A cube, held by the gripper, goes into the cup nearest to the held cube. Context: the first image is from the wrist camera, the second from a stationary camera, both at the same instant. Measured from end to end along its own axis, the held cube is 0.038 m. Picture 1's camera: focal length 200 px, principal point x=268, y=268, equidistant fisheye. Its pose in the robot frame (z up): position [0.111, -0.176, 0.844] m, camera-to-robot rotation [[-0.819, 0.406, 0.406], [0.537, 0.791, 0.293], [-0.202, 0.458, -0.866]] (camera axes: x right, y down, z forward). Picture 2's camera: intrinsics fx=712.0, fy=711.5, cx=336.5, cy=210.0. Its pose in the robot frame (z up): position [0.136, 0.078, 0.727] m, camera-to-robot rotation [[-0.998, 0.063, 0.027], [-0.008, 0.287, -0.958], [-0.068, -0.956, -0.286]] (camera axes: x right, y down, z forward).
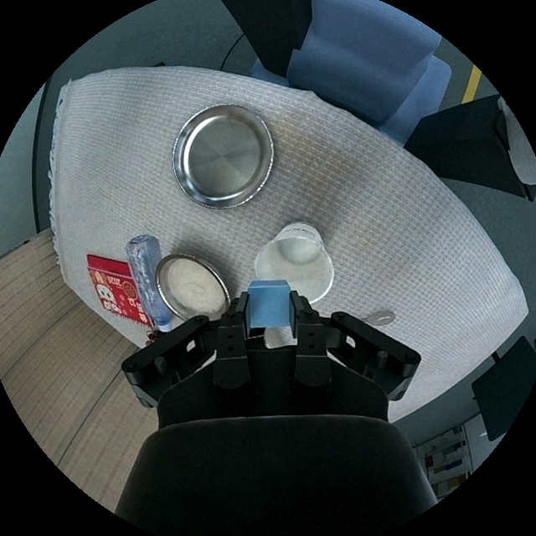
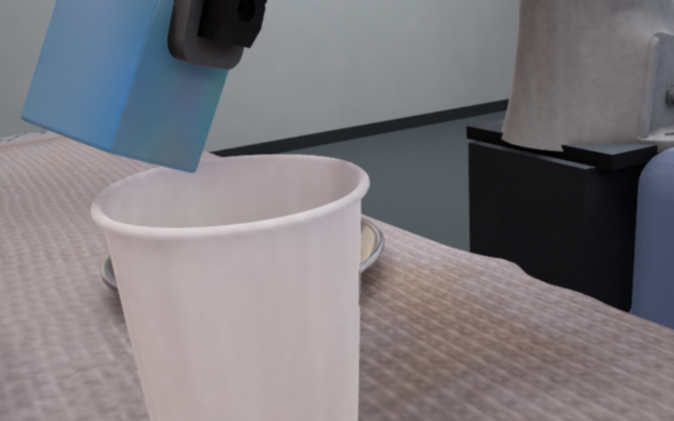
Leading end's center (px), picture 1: x=269, y=296
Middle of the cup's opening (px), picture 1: x=293, y=273
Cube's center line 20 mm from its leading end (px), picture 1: x=269, y=302
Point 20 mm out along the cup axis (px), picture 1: x=291, y=285
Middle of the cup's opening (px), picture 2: x=227, y=189
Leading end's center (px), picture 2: x=110, y=148
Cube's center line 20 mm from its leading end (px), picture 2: x=134, y=73
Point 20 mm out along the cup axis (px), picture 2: x=218, y=114
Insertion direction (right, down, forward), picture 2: [0.07, 0.96, 0.29]
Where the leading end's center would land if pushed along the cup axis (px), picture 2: x=119, y=201
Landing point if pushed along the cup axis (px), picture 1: x=272, y=288

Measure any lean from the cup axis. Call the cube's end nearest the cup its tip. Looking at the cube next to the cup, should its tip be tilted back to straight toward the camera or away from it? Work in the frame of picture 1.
Its tip should be tilted back toward the camera.

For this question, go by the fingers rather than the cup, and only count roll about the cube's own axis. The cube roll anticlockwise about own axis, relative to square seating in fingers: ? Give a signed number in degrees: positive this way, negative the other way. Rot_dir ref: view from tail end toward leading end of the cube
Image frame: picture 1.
1

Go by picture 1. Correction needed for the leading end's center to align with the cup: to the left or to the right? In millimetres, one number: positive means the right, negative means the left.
16

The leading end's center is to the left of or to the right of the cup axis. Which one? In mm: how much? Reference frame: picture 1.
16 mm left

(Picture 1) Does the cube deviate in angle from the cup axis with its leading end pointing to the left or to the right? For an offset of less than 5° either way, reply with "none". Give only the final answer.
Left

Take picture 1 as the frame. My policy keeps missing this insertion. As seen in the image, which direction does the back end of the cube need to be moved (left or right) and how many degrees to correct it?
Left, 6 degrees

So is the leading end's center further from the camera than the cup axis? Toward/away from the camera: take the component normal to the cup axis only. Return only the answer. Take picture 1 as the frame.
Yes

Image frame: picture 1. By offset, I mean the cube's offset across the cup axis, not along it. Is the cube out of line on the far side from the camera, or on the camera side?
On the far side from the camera, 23 mm.

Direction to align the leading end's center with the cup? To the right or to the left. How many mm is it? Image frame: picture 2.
28 mm right

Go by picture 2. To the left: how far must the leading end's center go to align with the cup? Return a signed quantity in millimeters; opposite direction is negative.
-28

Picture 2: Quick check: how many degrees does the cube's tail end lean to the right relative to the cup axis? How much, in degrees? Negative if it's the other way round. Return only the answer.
25

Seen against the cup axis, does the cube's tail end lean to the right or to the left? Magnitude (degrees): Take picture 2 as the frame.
25° right
